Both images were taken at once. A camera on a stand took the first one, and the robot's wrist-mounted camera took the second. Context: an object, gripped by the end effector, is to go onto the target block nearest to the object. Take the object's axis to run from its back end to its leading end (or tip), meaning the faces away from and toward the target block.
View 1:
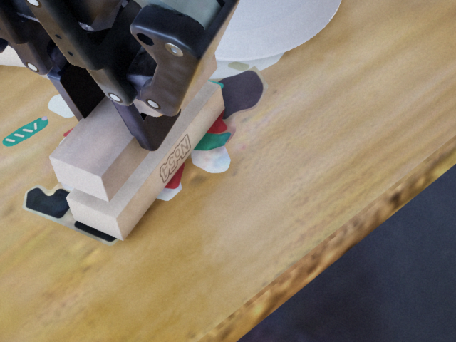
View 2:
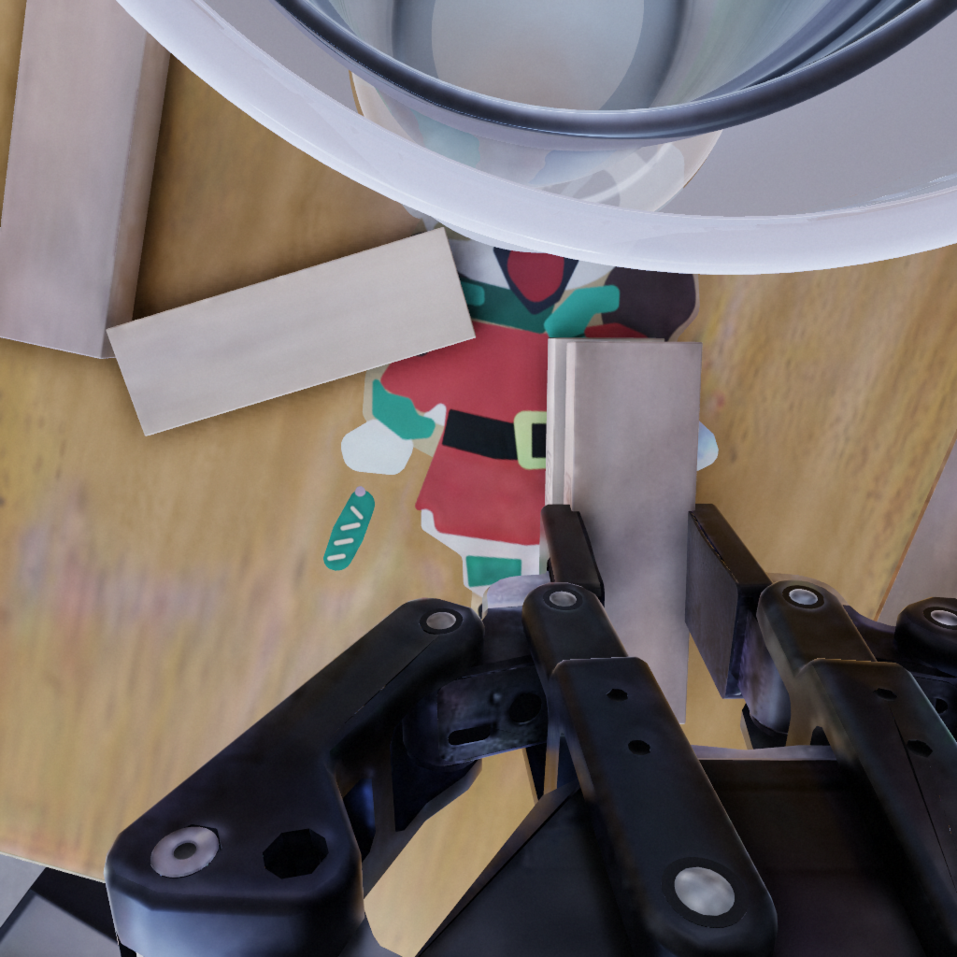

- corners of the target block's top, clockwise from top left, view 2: (553, 336), (667, 336), (652, 668), (546, 668)
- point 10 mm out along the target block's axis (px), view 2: (613, 518)
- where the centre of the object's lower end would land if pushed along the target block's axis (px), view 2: (609, 513)
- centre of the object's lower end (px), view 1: (140, 123)
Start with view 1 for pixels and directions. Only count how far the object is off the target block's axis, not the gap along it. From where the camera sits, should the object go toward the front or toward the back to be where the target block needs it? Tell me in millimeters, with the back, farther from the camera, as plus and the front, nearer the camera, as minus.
+1.6 mm
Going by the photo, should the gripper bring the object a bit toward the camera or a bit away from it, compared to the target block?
A bit away from the camera, 1.6 mm.
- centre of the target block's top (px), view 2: (604, 508)
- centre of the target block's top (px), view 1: (145, 139)
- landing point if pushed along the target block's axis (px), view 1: (146, 142)
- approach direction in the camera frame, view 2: [-0.02, -0.17, 0.98]
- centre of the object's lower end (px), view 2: (619, 524)
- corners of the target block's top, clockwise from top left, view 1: (171, 66), (221, 84), (115, 220), (64, 197)
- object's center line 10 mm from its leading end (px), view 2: (628, 535)
